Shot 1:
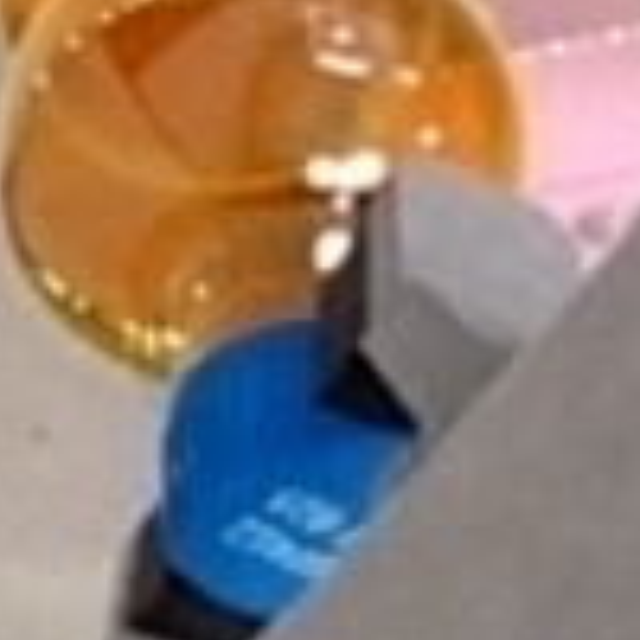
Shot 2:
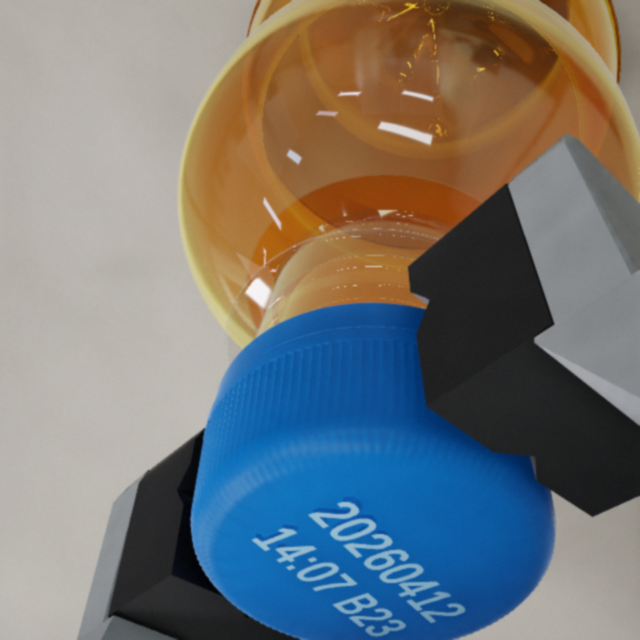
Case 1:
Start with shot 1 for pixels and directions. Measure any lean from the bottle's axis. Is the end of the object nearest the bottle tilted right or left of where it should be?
right
